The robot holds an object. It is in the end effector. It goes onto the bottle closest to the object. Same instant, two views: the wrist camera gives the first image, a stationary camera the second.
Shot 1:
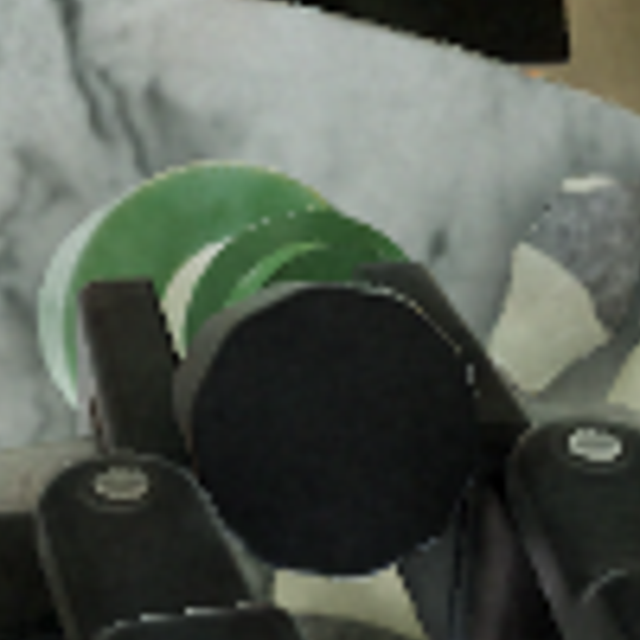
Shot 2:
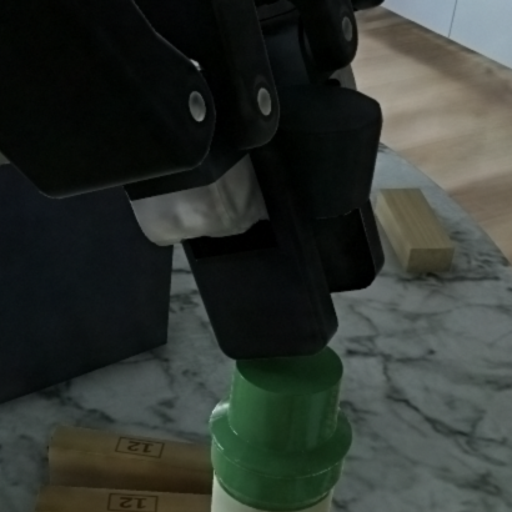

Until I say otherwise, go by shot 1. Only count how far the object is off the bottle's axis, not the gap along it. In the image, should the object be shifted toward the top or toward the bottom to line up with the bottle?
Toward the top
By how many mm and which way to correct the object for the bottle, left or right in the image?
9.3 mm right
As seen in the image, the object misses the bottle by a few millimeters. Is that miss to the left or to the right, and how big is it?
To the left, 9.3 mm
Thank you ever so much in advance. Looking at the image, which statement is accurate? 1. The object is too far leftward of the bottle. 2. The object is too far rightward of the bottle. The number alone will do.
1
